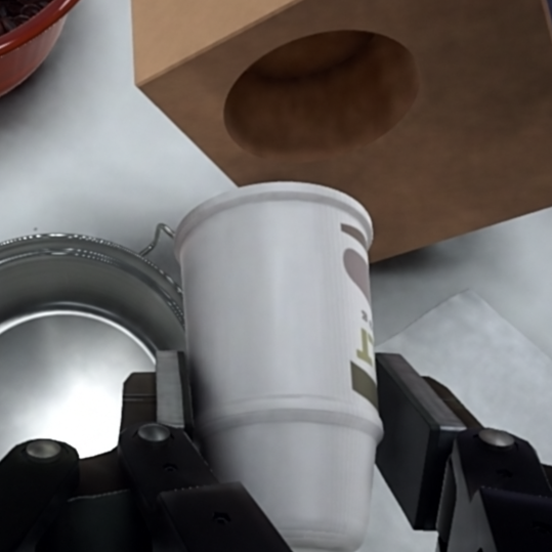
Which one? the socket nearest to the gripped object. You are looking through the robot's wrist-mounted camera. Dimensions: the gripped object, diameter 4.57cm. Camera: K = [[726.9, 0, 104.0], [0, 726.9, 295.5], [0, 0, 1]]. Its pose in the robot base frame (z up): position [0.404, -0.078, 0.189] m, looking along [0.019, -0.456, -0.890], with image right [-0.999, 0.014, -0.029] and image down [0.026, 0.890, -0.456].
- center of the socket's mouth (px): (319, 103)
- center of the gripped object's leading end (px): (270, 238)
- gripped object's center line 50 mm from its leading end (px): (284, 443)
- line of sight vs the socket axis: 50°
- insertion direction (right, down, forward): [-0.01, -0.89, 0.46]
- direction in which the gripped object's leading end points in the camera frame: [0.04, -0.89, 0.46]
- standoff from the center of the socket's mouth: 39.7 mm
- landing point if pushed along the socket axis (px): (252, 109)
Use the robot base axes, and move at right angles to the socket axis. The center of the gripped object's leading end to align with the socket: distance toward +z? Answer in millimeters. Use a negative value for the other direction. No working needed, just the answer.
+1.4
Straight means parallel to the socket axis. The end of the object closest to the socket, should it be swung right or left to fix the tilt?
It should be swung left.
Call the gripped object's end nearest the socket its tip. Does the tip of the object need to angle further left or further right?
Further left
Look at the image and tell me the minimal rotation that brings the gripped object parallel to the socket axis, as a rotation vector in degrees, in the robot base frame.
[0, 0, 3]
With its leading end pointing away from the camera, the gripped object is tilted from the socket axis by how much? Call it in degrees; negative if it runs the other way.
+1
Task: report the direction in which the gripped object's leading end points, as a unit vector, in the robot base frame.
[-0.06, -1.00, -0.01]
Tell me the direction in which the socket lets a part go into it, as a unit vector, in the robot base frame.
[0.00, -1.00, 0.00]
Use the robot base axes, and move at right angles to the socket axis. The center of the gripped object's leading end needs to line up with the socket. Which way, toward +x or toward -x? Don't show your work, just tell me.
-x
